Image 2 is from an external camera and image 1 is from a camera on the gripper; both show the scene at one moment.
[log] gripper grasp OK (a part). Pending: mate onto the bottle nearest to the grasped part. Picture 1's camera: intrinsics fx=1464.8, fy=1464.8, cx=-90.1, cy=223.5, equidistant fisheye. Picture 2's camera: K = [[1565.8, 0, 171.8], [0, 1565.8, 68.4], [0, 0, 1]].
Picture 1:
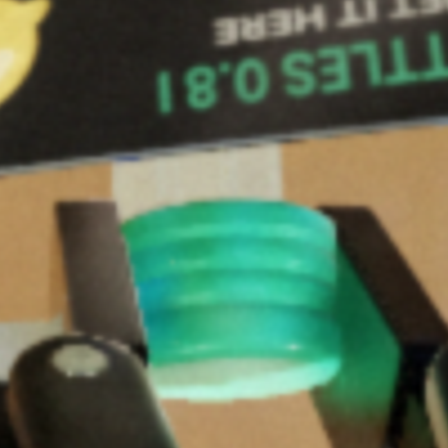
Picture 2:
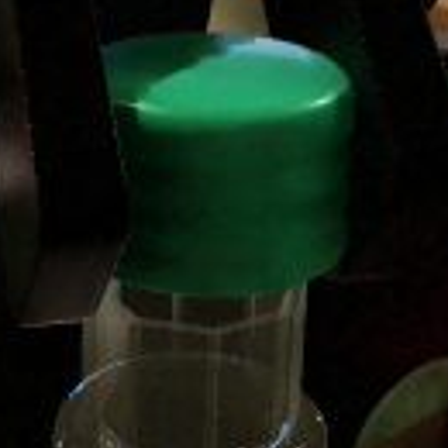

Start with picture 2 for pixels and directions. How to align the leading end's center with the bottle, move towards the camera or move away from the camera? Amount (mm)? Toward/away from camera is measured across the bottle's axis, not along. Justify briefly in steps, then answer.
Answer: Picture 2: leading end at (205, 240), bottle at (196, 282)
Picture 1: leading end at (222, 232), bottle at (200, 220)
Let g be the gap along the axis, d the offset away from picture 2's camera, and s the offset to the right in picture 2
s ≈ 0.7 mm
In picture 2 it looks 3.8 mm out along the axis: 0.9 g + 0.43 d = 3.8
In picture 1 it looks 1.4 mm out along the axis: 0.95 g - 0.26 d + 0.14 s = 1.4
Solving: g = 2.4 mm, d = 3.8 mm
Answer: towards, 3.8 mm
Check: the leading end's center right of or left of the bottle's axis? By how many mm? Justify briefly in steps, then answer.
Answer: Leading end at (205, 240), bottle at (196, 282)
Gap along the axis ≈ 2.4 mm
Pushed straight on, it lands at (204, 264)
Its miss has a component of 7.5 px right
Scale that way ≈ 10.84 px/mm
Offset = 7.5 / 10.84 = 0.7 mm
Answer: right, 0.7 mm
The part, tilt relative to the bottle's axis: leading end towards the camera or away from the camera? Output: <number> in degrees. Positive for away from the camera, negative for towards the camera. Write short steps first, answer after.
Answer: If it were straight, the part would be seen about 66° from end-on
It's seen about 66° from end-on
Its back end leans 66 - 66 = 0°
Answer: 0
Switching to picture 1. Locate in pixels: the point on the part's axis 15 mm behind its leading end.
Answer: (228, 363)
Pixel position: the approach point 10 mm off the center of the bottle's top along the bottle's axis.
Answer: (203, 305)
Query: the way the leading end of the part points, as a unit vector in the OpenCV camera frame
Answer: [0.02, -0.95, 0.31]
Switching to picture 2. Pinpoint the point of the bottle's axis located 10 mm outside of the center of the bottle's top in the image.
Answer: (200, 180)
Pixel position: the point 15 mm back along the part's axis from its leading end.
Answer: (211, 87)
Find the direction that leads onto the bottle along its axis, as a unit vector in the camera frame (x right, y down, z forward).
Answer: [-0.03, 0.95, 0.31]
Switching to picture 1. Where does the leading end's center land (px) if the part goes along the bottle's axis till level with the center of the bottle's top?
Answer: (221, 211)
